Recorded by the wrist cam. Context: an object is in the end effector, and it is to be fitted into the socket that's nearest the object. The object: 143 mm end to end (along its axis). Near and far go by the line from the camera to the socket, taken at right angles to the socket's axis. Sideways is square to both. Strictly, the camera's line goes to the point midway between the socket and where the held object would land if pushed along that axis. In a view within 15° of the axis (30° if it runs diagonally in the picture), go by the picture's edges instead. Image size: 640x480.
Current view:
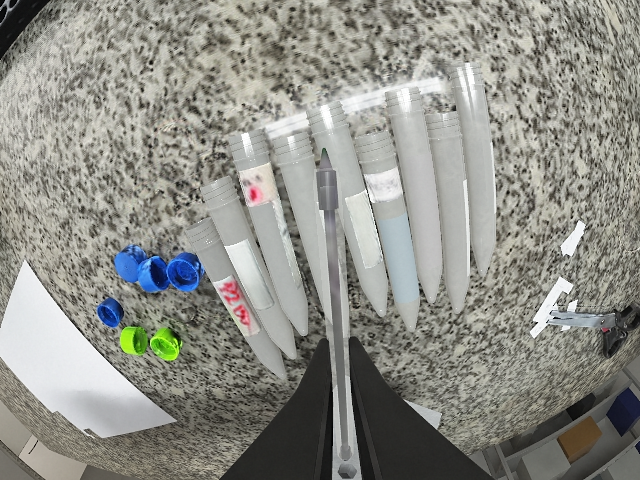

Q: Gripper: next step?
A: Swing the object's rear end 13 deg to the right, pivoting on its leading end. Shift the object 4.0 mm to the right and 1.6 mm nearer to the camera. Then guide it straight in.
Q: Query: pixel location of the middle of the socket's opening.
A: (347, 471)
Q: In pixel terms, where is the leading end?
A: (345, 456)
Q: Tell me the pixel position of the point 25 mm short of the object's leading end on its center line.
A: (344, 429)
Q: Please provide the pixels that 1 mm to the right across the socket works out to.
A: 1.8
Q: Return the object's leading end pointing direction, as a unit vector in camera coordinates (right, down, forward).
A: [0.08, 0.96, 0.27]
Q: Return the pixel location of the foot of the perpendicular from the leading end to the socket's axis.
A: (351, 461)
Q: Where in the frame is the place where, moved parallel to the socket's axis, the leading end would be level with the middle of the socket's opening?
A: (341, 466)
